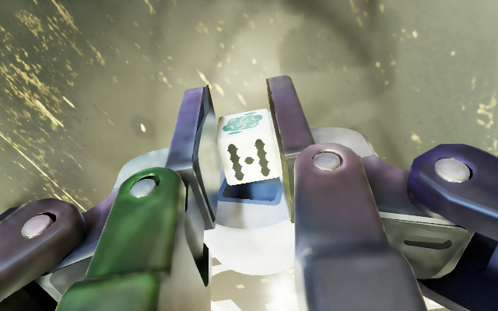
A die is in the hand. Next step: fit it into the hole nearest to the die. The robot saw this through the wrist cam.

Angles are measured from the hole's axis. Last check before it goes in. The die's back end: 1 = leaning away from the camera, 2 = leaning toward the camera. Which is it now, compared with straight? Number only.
1
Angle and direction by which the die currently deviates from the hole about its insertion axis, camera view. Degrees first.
18° counterclockwise
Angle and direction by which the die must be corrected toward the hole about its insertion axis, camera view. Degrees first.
18° clockwise
